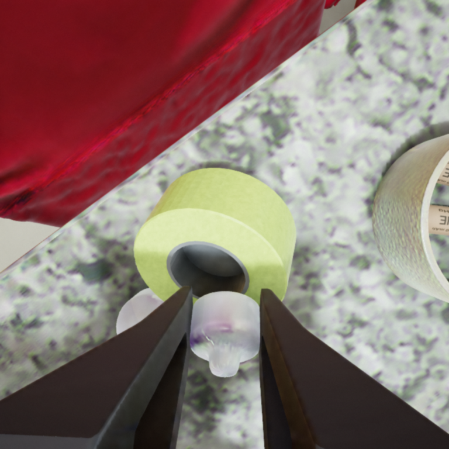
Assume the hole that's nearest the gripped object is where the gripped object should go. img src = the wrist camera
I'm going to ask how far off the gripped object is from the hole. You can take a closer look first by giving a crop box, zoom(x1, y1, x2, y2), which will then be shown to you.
zoom(160, 219, 390, 449)
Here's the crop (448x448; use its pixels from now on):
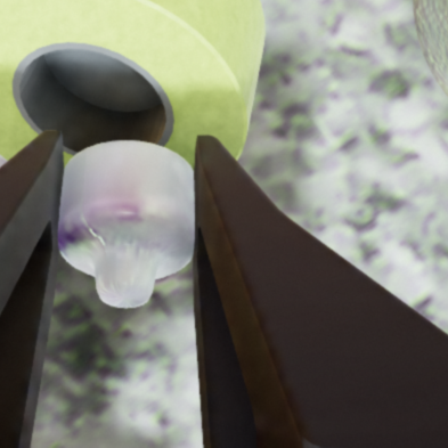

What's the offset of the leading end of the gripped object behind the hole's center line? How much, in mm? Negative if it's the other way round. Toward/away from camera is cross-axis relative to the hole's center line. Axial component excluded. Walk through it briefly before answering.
Leading end at [129, 179], hole at [91, 106]
Gap along the axis ≈ 11.6 mm
Pushed straight in, it lands at [145, 129]
Its miss has a component of 1.8 px away from the viewer
Scale that way ≈ 3.7 px/mm
Offset = 1.8 / 3.7 = 0.5 mm
Answer: 0.5

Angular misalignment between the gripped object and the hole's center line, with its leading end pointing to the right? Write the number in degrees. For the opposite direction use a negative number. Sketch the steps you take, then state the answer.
Leading end at [129, 179]
20 mm back along its center line: [124, 292]
If it were straight, that would be at [95, 283]
The difference has a component of 30.7 px to the right
At about 6.74 px/mm, that's 30.7 / 6.74 = 4.6 mm
Its tail end leans asin(4.6 / 20) = 13° that way, so its leading end points to the left
Answer: -13

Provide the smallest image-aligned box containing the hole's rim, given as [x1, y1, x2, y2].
[20, 49, 166, 158]

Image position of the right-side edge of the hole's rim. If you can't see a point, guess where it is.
[163, 133]

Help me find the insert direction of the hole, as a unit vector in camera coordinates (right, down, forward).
[0.26, -0.61, 0.75]

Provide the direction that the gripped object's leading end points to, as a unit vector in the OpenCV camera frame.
[0.04, -0.69, 0.73]

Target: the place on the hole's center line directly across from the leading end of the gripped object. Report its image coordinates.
[71, 155]

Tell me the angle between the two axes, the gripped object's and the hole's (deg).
13°
